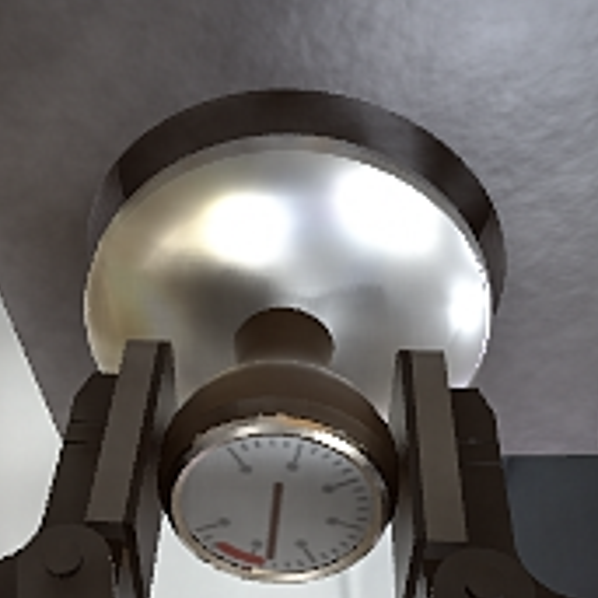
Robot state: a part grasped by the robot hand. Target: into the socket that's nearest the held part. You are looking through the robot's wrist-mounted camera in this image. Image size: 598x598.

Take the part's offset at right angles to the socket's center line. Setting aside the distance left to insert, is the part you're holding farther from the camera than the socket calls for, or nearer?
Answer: Farther
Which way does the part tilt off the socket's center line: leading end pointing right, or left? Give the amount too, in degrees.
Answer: Left, 3°
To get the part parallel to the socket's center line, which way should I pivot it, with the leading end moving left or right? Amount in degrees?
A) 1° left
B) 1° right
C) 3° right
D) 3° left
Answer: C
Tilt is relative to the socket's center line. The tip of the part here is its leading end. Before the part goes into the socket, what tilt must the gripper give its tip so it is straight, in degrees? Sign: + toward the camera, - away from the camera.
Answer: +8°
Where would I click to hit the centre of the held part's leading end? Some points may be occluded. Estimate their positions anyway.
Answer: (284, 320)
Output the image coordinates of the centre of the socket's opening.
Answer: (289, 275)
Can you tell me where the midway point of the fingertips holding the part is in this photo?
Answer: (280, 410)
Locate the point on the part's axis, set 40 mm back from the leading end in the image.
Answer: (277, 472)
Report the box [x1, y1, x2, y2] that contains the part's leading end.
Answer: [87, 136, 490, 466]
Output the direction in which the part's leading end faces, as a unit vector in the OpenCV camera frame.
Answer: [0.10, -0.62, 0.78]
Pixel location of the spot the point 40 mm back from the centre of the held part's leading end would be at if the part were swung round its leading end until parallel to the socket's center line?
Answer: (260, 494)
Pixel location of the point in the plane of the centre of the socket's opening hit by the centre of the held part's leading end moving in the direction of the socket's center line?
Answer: (288, 291)
